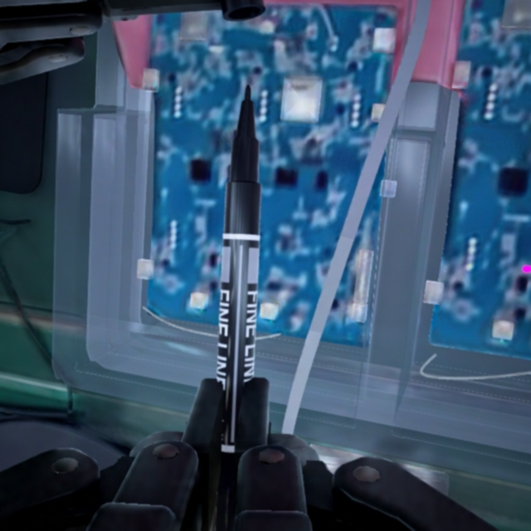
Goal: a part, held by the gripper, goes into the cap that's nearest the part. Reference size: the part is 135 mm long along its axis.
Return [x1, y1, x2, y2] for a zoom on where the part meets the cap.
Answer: [90, 0, 330, 240]
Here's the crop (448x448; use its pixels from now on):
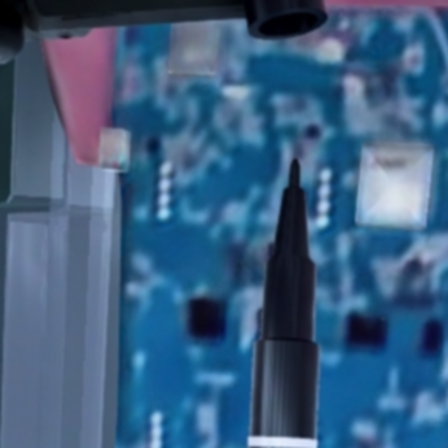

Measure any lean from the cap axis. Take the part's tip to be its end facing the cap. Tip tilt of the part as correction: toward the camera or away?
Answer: As correction, the tip should be tilted 4° toward the camera.

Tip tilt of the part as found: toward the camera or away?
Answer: As found, the tip is tilted 4° away from the camera.

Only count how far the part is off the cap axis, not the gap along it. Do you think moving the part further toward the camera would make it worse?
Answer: No

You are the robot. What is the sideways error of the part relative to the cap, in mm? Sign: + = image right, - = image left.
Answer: -2 mm

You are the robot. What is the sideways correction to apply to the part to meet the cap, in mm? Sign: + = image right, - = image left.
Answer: +2 mm

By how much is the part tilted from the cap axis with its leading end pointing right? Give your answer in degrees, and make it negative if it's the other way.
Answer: 12

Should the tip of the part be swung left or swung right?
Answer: It should be swung left.
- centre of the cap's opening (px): [287, 23]
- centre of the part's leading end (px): [295, 158]
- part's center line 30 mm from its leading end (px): [285, 369]
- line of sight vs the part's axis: 74°
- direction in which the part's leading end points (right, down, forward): [0.05, -1.00, -0.02]
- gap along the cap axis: 16 mm
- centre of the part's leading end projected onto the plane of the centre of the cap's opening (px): [277, 47]
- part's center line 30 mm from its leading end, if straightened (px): [329, 367]
